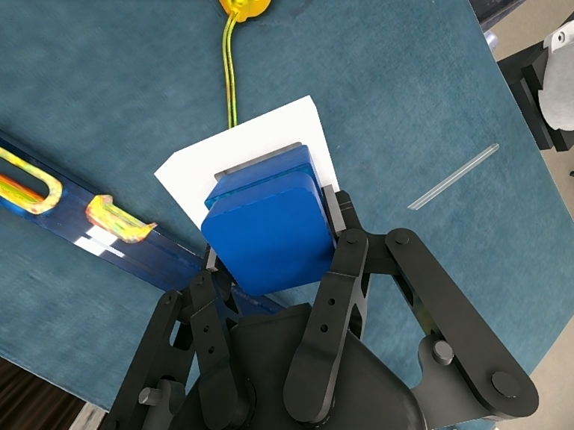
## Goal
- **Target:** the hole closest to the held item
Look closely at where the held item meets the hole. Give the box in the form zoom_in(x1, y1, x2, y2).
zoom_in(130, 70, 380, 320)
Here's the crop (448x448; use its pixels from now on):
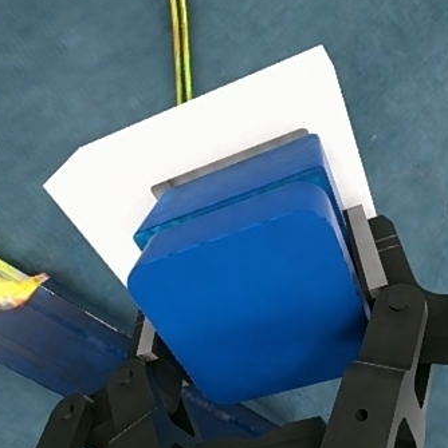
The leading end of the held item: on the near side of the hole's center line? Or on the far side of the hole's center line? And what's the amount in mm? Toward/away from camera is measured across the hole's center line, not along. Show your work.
Leading end at [269, 234], hole at [258, 226]
Gap along the axis ≈ 4.3 mm
Pushed straight in, it lands at [269, 228]
Its miss has a component of 1.6 px to the far side
Scale that way ≈ 2.08 px/mm
Offset = 1.6 / 2.08 = 0.8 mm
Answer: 0.8 mm to the far side
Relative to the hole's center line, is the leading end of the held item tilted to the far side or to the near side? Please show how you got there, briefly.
If it were straight, the held item would be seen about 33° from end-on
It's seen about 28° from end-on
Its tail end leans 33 - 28 = 5° to the near side, so its leading end points to the far side
Answer: Far side
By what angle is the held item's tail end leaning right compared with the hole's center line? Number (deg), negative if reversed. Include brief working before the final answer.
Leading end at [269, 234]
50 mm back along its center line: [259, 314]
If it were straight, that would be at [268, 325]
The difference has a component of 9.1 px left
At about 3.36 px/mm, that's 9.1 / 3.36 = 2.7 mm
Its tail end leans asin(2.7 / 50) = 3° that way, so its leading end points right
Answer: -3
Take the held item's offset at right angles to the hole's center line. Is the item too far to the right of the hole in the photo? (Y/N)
Y
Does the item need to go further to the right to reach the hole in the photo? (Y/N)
N
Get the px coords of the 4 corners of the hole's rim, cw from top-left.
[148, 187], [306, 125], [354, 260], [222, 301]
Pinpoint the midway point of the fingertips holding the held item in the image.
[265, 258]
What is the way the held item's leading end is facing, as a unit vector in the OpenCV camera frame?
[0.03, -0.53, 0.85]
